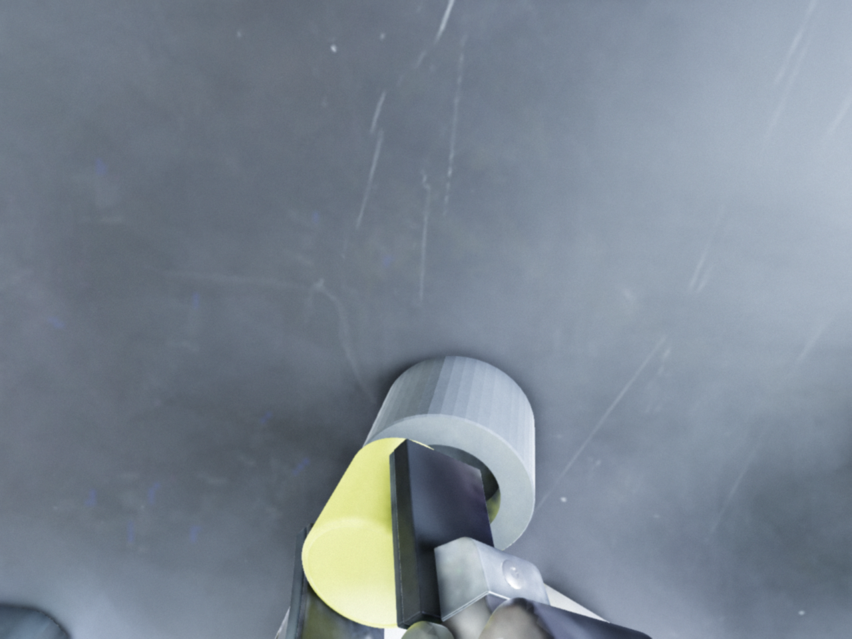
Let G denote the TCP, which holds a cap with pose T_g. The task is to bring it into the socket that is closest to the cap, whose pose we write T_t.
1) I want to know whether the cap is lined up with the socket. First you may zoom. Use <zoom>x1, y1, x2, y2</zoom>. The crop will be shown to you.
<zoom>280, 299, 620, 639</zoom>
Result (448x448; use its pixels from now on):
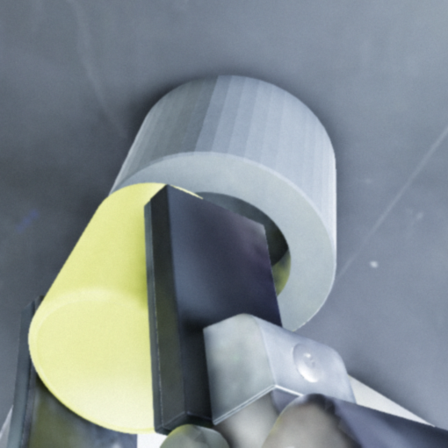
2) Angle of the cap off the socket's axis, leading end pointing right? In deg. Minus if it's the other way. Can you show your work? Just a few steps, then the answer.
Leading end at (165, 248)
20 mm back along its center line: (131, 325)
If it were straight, that would be at (140, 327)
The difference has a component of 8.8 px left
At about 5.93 px/mm, that's 8.8 / 5.93 = 1.5 mm
Its back end leans asin(1.5 / 20) = 4° that way, so its leading end points right
Final answer: 4
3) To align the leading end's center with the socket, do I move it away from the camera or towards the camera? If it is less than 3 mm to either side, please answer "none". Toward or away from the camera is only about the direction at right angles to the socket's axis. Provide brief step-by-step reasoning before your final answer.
Leading end at (165, 248), socket at (213, 256)
Gap along the axis ≈ 7.5 mm
Pushed straight in, it lands at (172, 224)
Its miss has a component of 19.6 px towards the camera
Scale that way ≈ 3.88 px/mm
Offset = 19.6 / 3.88 = 5.1 mm
Final answer: Away
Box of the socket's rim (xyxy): [138, 192, 290, 316]
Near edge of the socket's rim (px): (230, 195)
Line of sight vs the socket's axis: 41°
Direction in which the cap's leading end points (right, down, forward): [0.25, -0.37, 0.89]
